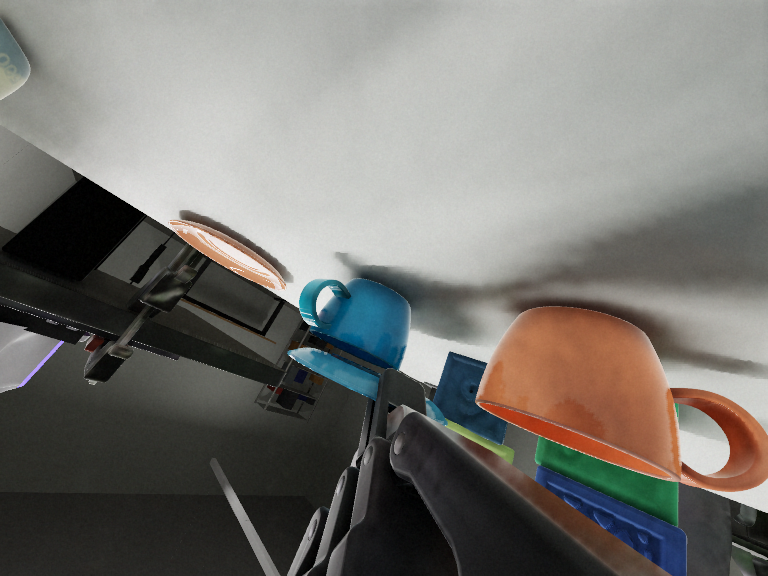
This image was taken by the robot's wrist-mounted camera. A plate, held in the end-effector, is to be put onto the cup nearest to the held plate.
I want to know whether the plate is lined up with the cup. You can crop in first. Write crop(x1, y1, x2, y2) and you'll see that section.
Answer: crop(290, 250, 510, 470)
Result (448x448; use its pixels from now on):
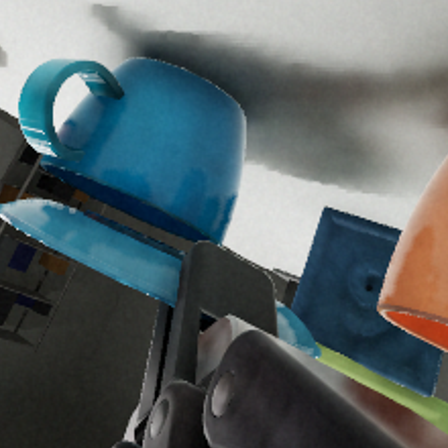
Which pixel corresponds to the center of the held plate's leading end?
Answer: (167, 245)
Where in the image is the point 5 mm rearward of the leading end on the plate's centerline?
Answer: (161, 262)
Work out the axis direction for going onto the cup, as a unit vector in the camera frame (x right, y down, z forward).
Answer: [0.40, -0.85, 0.34]
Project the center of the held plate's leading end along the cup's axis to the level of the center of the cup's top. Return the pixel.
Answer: (175, 229)
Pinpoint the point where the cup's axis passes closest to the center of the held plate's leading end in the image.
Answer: (121, 223)
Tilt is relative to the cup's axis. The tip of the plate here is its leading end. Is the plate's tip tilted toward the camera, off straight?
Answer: Yes.
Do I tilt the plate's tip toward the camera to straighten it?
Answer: No.
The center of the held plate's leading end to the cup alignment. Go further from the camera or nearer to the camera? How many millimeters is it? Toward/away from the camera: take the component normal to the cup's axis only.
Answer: Hard to tell from this view: somewhere between 14.0 mm nearer and 11.0 mm further. I'd look again from closer, or from another side.
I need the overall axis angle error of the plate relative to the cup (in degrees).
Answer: 3.8
